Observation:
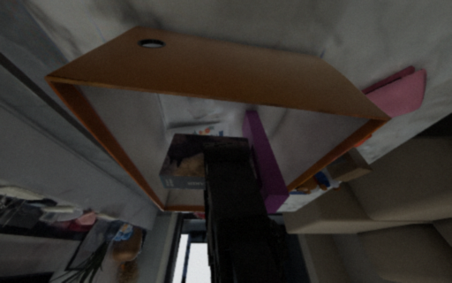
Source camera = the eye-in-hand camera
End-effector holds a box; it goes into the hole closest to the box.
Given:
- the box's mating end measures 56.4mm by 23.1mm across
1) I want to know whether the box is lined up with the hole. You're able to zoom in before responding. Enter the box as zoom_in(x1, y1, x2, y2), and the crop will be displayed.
zoom_in(140, 90, 290, 240)
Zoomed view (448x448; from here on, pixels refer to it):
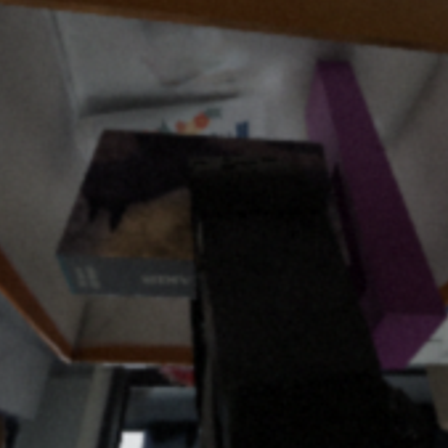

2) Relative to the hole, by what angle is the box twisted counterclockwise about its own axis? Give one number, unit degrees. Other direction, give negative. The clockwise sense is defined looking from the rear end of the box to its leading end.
-1.5

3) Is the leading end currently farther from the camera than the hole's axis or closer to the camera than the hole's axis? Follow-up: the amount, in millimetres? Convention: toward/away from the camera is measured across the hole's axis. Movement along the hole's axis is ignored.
Can't tell exactly from this view: probably between 7 mm closer and 8 mm farther. I'd look again from closer, or from another side.

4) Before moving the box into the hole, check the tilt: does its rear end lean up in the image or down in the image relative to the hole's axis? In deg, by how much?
down, 0.9°

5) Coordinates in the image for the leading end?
[328, 214]

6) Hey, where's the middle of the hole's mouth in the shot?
[341, 234]

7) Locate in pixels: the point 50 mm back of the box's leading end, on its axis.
[192, 208]

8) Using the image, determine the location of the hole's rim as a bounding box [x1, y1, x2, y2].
[323, 159, 367, 324]

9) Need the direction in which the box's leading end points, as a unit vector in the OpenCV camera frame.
[0.99, 0.06, 0.10]

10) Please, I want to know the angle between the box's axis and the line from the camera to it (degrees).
73.9°

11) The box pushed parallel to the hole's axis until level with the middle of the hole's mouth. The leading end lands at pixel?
[344, 215]
